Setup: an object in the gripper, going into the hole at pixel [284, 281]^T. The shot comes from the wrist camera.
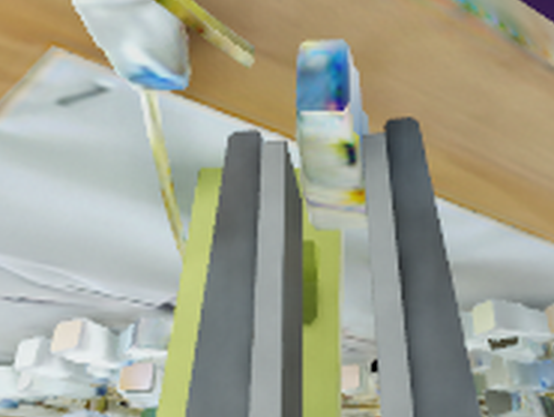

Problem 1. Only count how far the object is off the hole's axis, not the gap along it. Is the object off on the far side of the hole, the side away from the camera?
No

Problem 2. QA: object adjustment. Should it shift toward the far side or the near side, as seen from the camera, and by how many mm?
Far side, 4.4 mm

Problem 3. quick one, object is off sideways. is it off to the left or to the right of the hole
to the right

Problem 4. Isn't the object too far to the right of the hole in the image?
Yes

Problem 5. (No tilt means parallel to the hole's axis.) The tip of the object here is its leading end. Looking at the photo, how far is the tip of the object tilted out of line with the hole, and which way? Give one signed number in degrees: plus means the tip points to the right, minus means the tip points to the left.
3°
